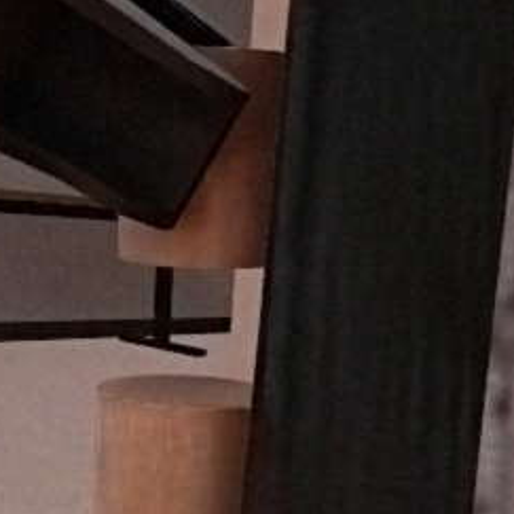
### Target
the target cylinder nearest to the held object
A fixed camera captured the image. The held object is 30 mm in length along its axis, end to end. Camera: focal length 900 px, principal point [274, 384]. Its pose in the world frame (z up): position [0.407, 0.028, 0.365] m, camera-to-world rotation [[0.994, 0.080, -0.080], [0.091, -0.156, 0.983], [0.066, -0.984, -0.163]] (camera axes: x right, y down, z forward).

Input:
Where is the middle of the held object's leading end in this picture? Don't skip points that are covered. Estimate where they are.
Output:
[210, 256]
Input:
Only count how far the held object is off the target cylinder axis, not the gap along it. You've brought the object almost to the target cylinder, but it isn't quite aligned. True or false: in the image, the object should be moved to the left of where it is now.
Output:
True
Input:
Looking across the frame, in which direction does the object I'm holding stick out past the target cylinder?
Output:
To the right.
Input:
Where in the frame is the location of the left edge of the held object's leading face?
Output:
[119, 255]
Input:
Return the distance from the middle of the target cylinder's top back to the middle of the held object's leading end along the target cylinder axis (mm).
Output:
21 mm
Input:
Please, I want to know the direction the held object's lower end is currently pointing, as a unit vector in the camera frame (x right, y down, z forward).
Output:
[-0.02, 0.97, 0.26]
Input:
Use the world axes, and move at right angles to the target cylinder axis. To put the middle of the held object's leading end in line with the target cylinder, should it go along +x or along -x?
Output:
-x
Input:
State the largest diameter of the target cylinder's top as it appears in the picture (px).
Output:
186 px
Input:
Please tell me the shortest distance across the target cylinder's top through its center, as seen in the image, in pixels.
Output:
32 px
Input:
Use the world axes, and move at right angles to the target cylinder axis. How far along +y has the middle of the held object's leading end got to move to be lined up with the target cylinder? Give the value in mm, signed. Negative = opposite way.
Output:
-4
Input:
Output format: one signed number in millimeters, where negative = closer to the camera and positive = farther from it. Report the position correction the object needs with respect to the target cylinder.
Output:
-4
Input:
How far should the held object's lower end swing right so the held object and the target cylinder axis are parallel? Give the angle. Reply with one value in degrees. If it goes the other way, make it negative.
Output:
-2.9
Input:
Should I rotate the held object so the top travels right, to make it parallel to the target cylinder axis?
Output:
yes
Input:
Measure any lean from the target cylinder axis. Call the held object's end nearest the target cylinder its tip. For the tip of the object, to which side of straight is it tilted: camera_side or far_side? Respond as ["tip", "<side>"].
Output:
["tip", "far_side"]
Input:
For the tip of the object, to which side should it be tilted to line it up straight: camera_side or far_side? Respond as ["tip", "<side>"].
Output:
["tip", "camera_side"]
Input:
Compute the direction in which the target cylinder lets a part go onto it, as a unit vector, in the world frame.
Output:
[0.00, 0.00, -1.00]
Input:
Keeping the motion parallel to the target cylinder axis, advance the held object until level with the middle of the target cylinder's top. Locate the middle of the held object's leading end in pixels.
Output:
[203, 386]
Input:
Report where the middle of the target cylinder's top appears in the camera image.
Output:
[190, 389]
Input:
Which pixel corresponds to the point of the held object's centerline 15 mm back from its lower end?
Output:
[211, 159]
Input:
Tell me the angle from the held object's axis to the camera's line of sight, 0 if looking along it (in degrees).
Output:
83.0°
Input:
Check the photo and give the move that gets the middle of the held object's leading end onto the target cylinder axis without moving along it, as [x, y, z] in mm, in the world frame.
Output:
[-1.4, -3.9, 0.0]
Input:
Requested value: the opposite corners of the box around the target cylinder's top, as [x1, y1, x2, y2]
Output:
[96, 374, 282, 408]
